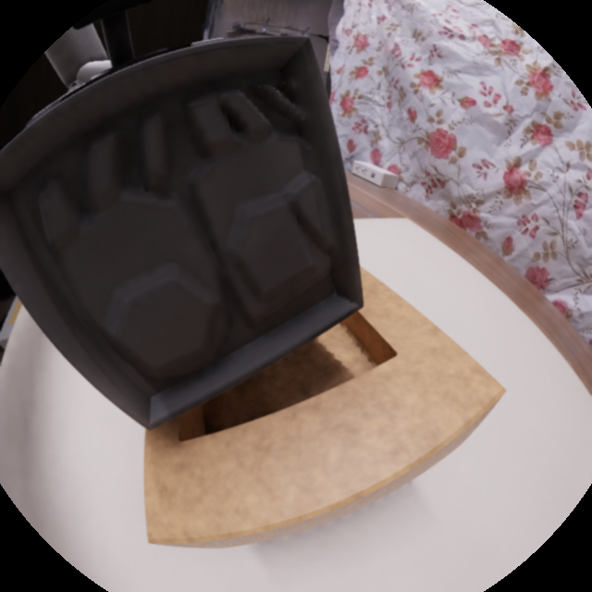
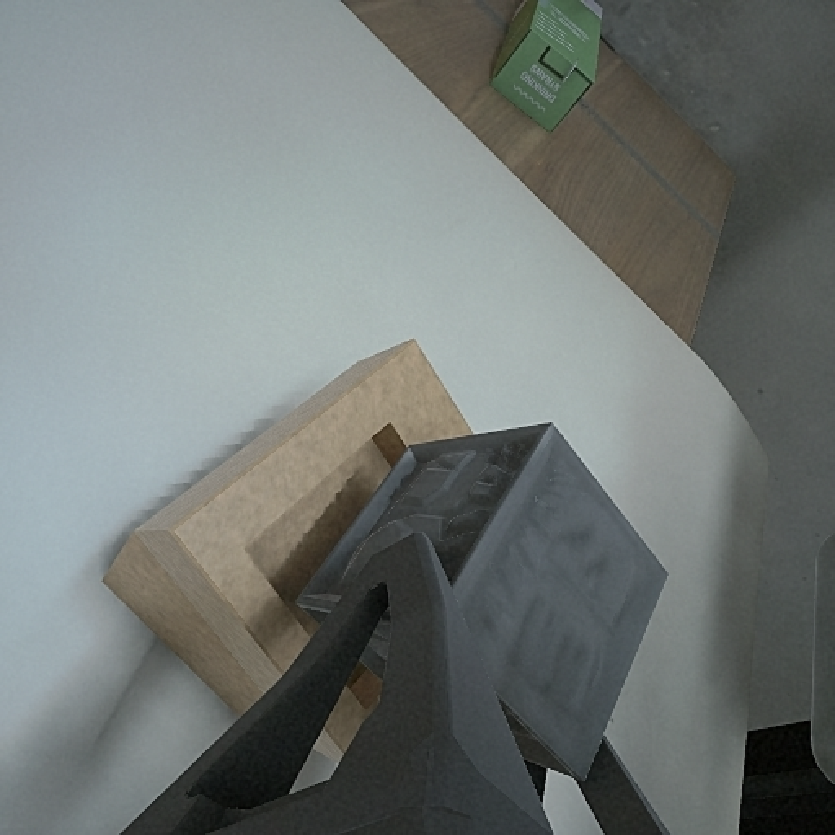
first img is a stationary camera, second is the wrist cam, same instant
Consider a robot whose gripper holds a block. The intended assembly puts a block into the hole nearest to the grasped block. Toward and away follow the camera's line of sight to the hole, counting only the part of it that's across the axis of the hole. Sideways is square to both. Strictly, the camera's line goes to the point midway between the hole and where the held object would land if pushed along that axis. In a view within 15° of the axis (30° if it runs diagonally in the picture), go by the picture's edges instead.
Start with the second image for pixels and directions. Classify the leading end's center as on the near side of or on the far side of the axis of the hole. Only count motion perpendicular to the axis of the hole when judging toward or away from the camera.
far side

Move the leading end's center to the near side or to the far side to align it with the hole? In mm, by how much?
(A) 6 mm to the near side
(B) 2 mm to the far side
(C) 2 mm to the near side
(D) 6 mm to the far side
A

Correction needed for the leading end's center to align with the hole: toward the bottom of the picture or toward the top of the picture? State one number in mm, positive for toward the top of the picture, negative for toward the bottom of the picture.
5

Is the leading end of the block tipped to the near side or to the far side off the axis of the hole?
near side

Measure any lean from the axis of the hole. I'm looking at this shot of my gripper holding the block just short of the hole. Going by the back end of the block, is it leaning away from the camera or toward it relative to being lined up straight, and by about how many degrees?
Away from the camera, 2°

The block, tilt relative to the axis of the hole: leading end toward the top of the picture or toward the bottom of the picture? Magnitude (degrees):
up, 1°

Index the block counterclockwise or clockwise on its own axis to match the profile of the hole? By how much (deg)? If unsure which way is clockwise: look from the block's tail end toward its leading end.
clockwise, 11°
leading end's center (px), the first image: (223, 309)
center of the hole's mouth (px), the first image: (261, 330)
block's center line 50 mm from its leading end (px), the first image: (144, 132)
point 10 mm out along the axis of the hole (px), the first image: (250, 305)
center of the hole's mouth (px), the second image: (378, 559)
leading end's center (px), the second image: (417, 580)
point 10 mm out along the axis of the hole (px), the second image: (397, 560)
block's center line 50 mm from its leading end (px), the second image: (555, 595)
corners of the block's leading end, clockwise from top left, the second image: (408, 443), (515, 563), (427, 723), (293, 601)
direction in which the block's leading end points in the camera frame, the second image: [-0.60, 0.13, 0.79]
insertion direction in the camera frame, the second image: [-0.57, 0.14, 0.81]
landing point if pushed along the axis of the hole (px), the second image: (393, 578)
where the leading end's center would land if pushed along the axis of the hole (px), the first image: (239, 340)
